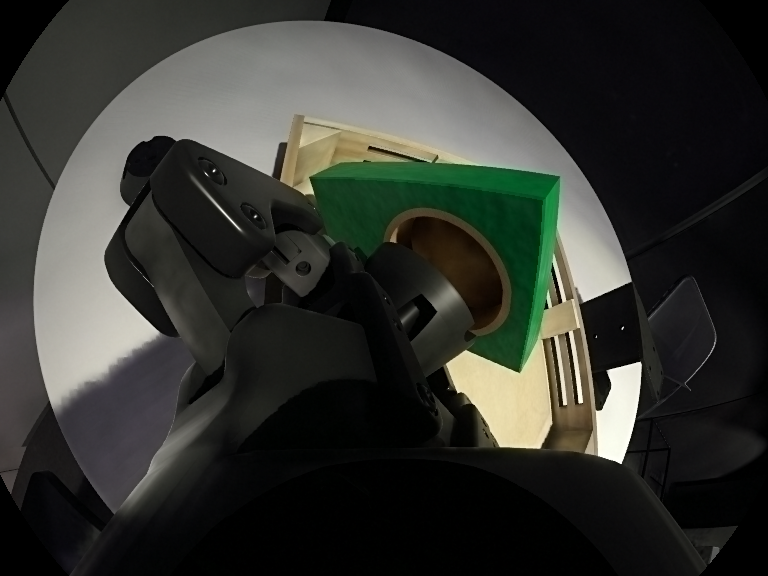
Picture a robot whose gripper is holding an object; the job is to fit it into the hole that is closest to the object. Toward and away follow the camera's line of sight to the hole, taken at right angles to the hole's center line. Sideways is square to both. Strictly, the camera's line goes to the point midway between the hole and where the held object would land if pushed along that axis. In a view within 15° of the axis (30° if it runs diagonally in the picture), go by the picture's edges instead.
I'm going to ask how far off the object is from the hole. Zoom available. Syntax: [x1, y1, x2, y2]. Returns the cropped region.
[300, 180, 510, 390]
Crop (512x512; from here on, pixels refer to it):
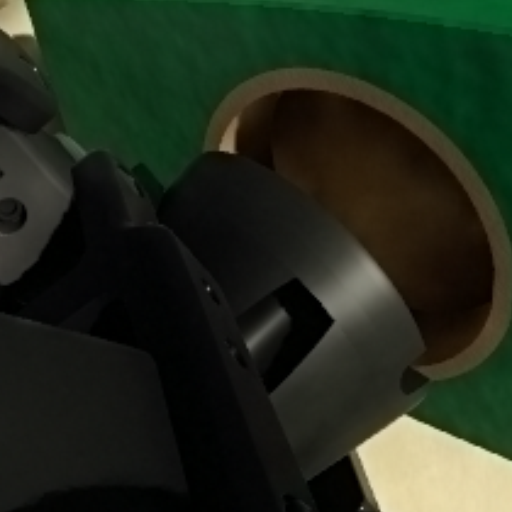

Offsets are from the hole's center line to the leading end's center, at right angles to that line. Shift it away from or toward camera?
Toward

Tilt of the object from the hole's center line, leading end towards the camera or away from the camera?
towards

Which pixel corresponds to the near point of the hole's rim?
(431, 148)

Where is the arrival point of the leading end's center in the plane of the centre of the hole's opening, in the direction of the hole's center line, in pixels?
(333, 252)

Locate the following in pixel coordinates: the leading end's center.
(298, 287)

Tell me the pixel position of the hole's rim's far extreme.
(280, 304)

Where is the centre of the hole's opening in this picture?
(343, 240)

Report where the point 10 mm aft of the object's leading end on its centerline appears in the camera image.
(261, 322)

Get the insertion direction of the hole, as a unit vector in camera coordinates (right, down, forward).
[0.65, -0.56, 0.51]

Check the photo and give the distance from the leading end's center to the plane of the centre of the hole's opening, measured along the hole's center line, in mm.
12.0
